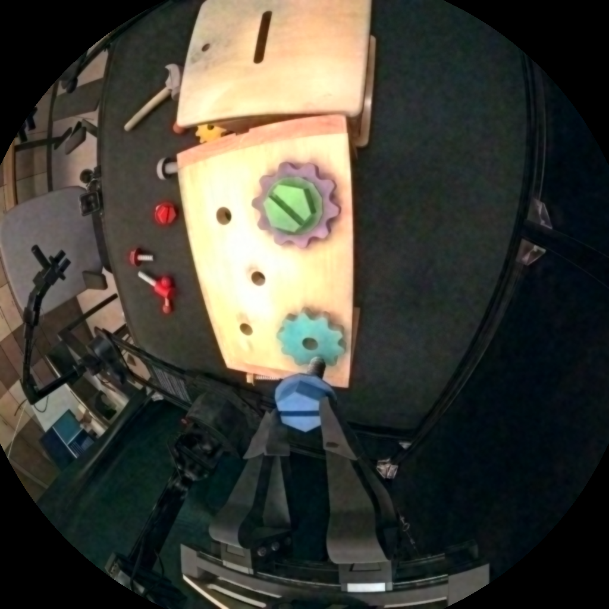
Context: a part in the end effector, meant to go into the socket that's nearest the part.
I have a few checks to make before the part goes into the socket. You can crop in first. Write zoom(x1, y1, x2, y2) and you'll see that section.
zoom(260, 310, 380, 430)
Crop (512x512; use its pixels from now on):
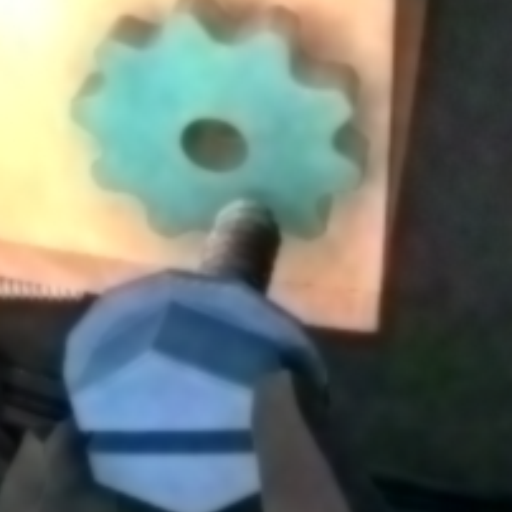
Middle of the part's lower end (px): (246, 225)
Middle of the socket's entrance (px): (214, 146)
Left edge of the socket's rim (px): (181, 134)
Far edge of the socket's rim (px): (206, 170)
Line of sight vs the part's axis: 29°
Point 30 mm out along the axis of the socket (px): (165, 266)
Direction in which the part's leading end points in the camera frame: [0.21, -0.22, 0.95]
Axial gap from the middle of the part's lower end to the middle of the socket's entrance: 9.1 mm
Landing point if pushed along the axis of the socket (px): (258, 191)
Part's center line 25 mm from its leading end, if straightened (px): (210, 333)

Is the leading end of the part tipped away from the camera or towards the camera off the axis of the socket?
Away

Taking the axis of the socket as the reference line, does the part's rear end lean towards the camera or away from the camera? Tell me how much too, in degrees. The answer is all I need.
17° towards

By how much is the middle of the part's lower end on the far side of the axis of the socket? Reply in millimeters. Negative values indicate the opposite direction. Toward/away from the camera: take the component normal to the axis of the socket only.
+6.5

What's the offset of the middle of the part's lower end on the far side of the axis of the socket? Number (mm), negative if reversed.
+6.5
